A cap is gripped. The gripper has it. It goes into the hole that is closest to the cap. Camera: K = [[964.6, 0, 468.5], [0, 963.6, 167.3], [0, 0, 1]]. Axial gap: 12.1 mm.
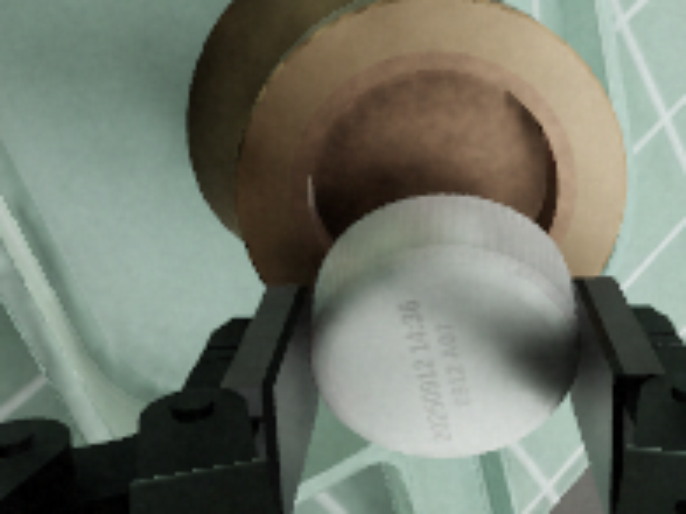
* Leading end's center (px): (444, 299)
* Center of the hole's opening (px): (435, 193)
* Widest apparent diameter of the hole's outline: 250 px
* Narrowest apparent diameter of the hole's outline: 237 px
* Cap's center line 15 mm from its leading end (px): (445, 363)
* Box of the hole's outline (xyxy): [308, 70, 557, 308]
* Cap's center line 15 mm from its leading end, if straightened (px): (452, 341)
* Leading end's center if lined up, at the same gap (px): (441, 216)
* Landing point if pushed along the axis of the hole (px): (438, 271)
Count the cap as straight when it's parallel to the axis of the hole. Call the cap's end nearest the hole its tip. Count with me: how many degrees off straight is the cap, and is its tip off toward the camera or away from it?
14 degrees, toward the camera.
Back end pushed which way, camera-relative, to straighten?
Toward the camera.
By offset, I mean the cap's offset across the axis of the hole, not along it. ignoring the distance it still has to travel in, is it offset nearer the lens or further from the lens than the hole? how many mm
further from the lens, 14.1 mm
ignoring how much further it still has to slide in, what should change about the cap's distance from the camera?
make it closer
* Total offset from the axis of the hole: 14.4 mm
